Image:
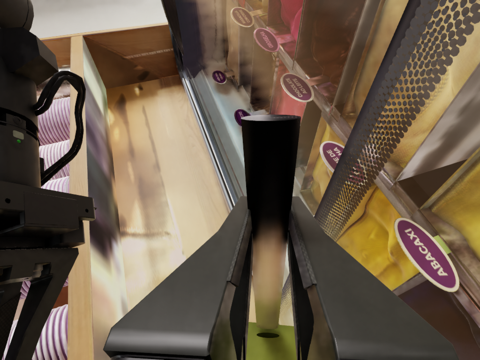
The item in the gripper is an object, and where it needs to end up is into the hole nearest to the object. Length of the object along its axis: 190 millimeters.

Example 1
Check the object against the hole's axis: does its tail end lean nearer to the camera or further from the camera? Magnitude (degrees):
Nearer, 4.9°
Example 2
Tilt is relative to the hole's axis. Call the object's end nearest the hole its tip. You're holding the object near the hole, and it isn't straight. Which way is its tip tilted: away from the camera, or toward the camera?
away
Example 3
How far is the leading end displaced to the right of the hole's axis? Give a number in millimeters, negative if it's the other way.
-0.5
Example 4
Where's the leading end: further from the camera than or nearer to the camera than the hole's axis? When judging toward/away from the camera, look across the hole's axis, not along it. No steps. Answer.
Further
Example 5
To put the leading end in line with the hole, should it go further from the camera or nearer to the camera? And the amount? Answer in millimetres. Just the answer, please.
Nearer, 4.5 mm
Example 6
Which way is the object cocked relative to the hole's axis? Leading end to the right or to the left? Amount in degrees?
Left, 0.2°
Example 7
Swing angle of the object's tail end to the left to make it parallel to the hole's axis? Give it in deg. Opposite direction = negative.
0.2
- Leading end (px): (267, 326)
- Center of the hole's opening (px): (267, 335)
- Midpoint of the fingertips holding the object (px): (269, 207)
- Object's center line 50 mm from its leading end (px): (267, 303)
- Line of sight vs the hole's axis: 19.2°
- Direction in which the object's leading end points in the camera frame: [0.07, 0.68, 0.73]
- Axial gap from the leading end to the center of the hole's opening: 4.0 mm
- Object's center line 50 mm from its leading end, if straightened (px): (267, 296)
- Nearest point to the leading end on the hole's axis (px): (267, 333)
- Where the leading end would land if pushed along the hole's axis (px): (267, 328)
